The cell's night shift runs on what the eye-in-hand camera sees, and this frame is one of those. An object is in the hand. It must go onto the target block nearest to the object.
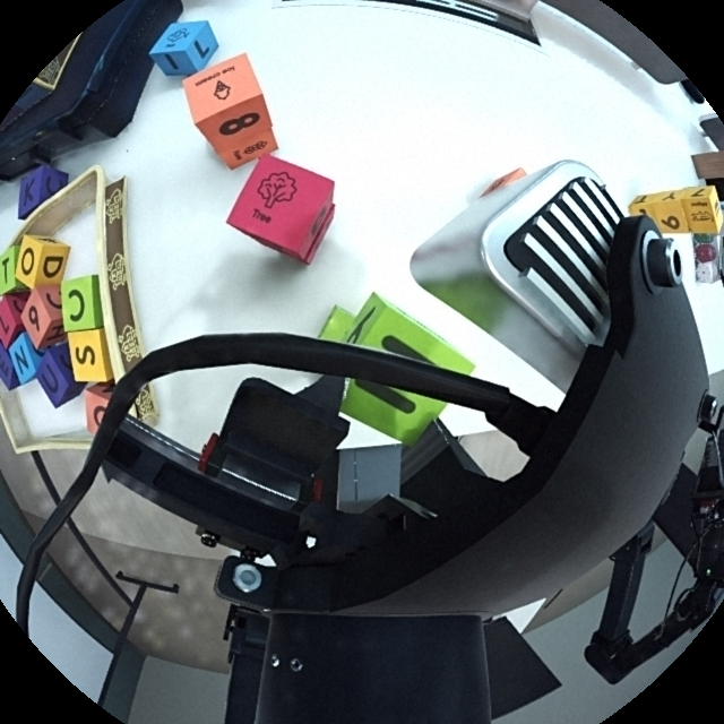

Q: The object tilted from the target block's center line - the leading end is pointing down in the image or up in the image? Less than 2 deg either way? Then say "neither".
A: up
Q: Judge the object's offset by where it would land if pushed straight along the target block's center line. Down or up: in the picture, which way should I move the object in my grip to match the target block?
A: down
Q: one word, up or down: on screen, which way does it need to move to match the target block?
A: down
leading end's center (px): [385, 349]
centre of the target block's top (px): [350, 351]
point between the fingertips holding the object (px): [377, 384]
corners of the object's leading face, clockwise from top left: [373, 290], [442, 336], [395, 401], [326, 363]
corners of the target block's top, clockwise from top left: [338, 307], [393, 339], [361, 392], [306, 363]
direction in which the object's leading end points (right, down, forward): [-0.08, -0.35, 0.94]
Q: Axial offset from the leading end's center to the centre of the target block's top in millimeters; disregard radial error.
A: Can't tell exactly when looking along the axis: probably 48 to 72 mm. A side view would settle it.
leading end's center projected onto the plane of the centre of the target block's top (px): [370, 333]
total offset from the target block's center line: 20.9 mm
